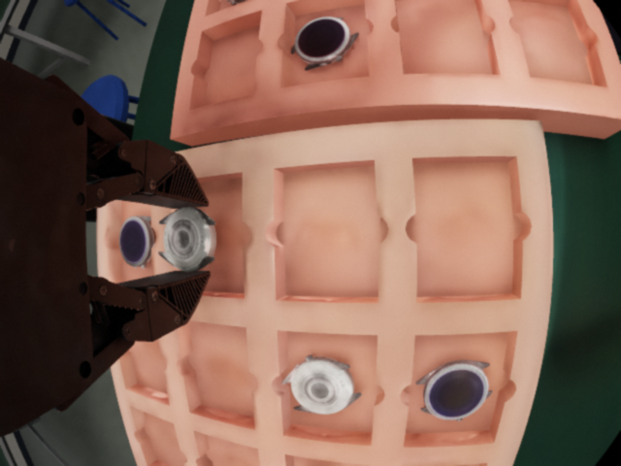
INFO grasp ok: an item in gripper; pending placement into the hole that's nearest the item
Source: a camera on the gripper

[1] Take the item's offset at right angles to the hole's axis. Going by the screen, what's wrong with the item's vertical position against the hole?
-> It's low

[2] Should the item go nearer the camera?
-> Yes

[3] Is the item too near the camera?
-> No

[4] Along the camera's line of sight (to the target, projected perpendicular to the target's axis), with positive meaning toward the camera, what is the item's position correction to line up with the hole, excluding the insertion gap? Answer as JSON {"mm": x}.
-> {"mm": 8.0}
